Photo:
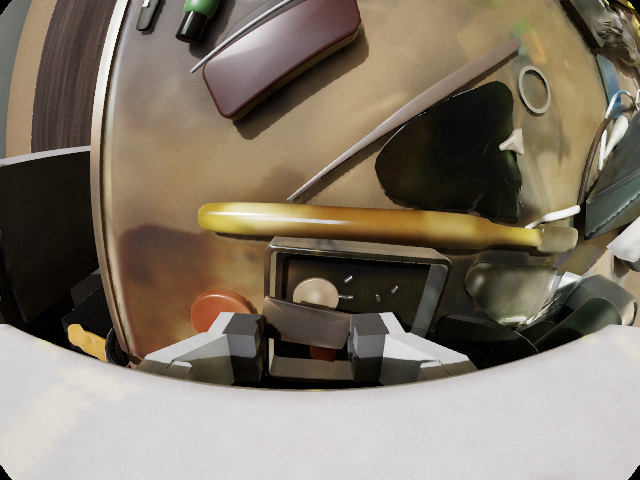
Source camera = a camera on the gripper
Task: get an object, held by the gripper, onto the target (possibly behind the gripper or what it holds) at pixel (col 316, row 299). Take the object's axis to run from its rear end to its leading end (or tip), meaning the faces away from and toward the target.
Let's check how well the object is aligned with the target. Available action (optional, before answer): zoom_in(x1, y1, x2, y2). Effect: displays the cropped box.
zoom_in(220, 240, 370, 390)
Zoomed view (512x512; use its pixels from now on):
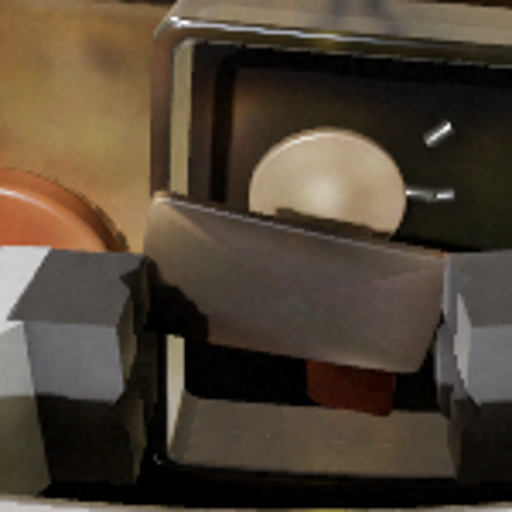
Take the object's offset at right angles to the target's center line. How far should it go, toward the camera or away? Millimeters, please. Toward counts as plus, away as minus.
-5.7 mm
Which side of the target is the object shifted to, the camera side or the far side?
The camera side, 5.7 mm.
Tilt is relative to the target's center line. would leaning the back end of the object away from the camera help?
yes
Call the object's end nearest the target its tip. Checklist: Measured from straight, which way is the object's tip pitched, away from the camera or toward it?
The tip is pitched 3° away from the camera.
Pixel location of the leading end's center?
[294, 283]
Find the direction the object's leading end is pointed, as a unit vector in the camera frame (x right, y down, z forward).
[-0.04, -0.28, 0.96]
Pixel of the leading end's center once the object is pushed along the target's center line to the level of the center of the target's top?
[297, 164]
